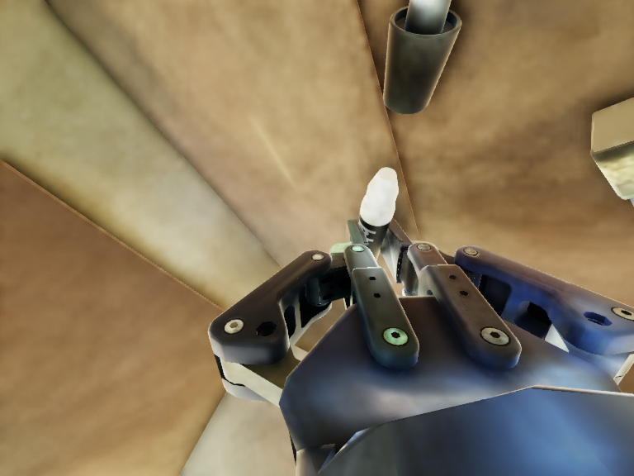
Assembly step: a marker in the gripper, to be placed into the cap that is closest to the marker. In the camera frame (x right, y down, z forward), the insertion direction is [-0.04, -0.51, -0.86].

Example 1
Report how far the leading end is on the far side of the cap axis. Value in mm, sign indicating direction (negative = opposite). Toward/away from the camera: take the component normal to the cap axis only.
-2.9
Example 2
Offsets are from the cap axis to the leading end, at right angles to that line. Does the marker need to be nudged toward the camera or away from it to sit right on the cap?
Away from it
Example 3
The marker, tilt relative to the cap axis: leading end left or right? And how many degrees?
right, 2°
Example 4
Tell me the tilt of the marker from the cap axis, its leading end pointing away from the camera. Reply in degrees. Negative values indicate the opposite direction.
1
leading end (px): (387, 173)
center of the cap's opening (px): (405, 99)
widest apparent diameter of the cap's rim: 44 px
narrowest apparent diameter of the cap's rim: 26 px
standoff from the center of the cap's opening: 33.2 mm
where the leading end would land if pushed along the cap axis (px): (404, 104)
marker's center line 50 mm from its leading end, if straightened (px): (372, 233)
